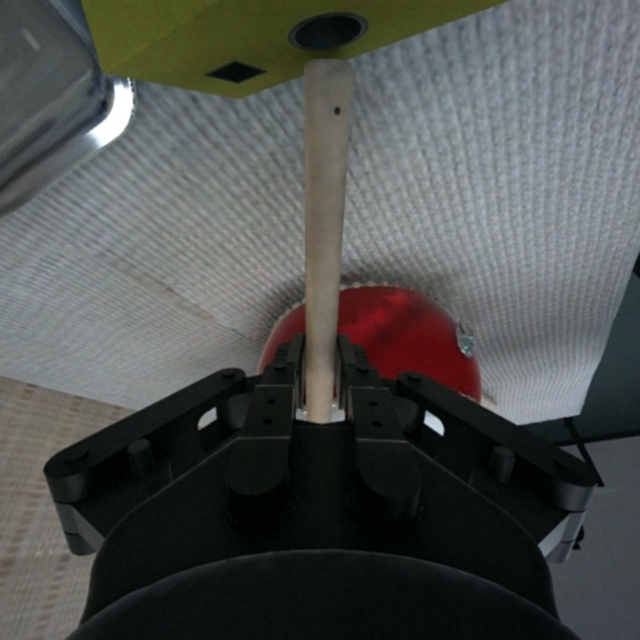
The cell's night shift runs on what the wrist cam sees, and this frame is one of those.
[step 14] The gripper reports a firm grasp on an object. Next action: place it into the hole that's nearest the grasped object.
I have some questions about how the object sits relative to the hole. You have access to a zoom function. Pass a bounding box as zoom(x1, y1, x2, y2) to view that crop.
zoom(230, 0, 500, 270)
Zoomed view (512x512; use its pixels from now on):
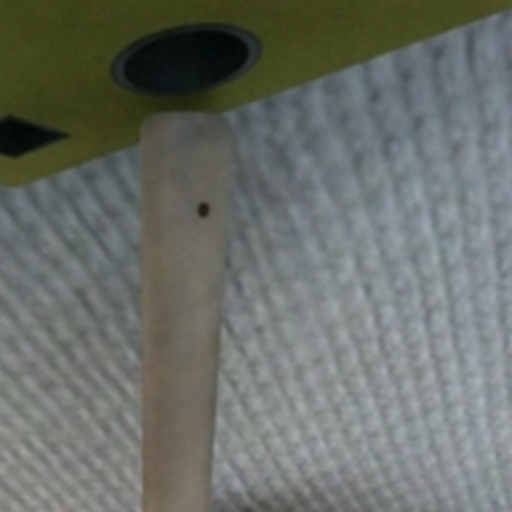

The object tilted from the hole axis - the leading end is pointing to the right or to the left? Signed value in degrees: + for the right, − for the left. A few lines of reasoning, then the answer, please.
Leading end at (187, 115)
50 mm back along its center line: (178, 422)
If it were straight, that would be at (209, 429)
The difference has a component of 31.5 px to the left
At about 4.86 px/mm, that's 31.5 / 4.86 = 6.5 mm
Its back end leans asin(6.5 / 50) = 7° that way, so its leading end points to the right
Answer: 7

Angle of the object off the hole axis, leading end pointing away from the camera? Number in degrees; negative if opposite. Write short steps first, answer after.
If it were straight, the object would be seen about 74° from end-on
It's seen about 83° from end-on
Its back end leans 83 - 74 = 9° further from the camera, so its leading end points nearer to the camera
Answer: -9

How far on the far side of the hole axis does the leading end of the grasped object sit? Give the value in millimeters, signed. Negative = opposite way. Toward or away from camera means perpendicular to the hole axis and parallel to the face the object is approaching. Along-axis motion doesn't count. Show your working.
Leading end at (187, 115), hole at (185, 63)
Gap along the axis ≈ 3.3 mm
Pushed straight in, it lands at (185, 89)
Its miss has a component of 25.3 px further from the camera
Scale that way ≈ 2.77 px/mm
Offset = 25.3 / 2.77 = 9.1 mm
Answer: 9.1

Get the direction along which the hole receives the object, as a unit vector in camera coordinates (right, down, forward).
[-0.10, -0.91, -0.40]

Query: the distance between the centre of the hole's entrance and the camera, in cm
11.7 cm

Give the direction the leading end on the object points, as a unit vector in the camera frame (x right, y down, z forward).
[0.02, -0.83, -0.55]
